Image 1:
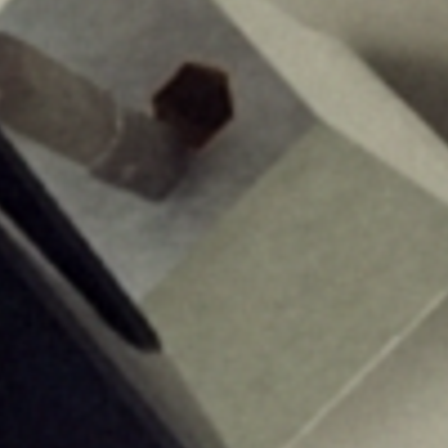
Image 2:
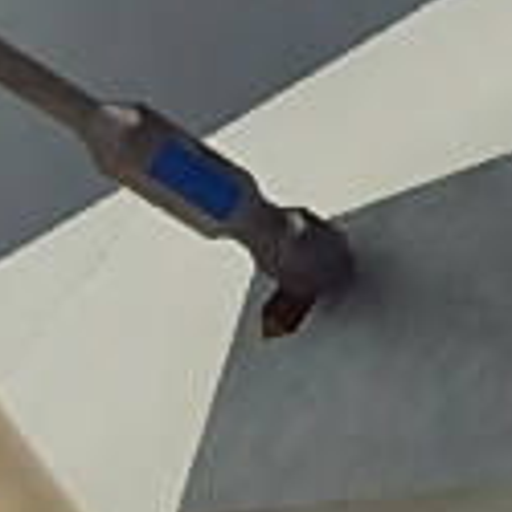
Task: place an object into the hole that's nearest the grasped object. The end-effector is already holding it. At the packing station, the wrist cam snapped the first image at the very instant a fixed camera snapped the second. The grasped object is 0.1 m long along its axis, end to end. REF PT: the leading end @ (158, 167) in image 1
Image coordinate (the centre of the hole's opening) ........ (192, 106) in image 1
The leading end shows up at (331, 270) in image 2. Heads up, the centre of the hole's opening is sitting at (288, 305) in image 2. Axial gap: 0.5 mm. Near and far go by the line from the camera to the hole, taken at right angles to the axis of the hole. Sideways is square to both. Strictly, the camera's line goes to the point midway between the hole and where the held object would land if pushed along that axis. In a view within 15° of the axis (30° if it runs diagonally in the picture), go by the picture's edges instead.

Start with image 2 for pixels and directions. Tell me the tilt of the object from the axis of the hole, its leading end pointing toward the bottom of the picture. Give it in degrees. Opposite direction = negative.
0
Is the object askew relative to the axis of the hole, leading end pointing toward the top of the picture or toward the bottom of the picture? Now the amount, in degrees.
0 degrees
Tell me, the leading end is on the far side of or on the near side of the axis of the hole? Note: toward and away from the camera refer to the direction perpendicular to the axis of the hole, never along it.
near side
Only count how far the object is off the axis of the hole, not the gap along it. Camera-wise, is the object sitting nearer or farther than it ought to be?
nearer
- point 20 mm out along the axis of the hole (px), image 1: (63, 27)
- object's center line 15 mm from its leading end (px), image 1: (61, 114)
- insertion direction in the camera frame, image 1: [0.53, 0.32, 0.79]
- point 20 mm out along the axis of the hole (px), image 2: (123, 202)
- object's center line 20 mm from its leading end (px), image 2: (161, 163)
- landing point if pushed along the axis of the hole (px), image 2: (335, 273)
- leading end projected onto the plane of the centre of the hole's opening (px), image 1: (161, 169)
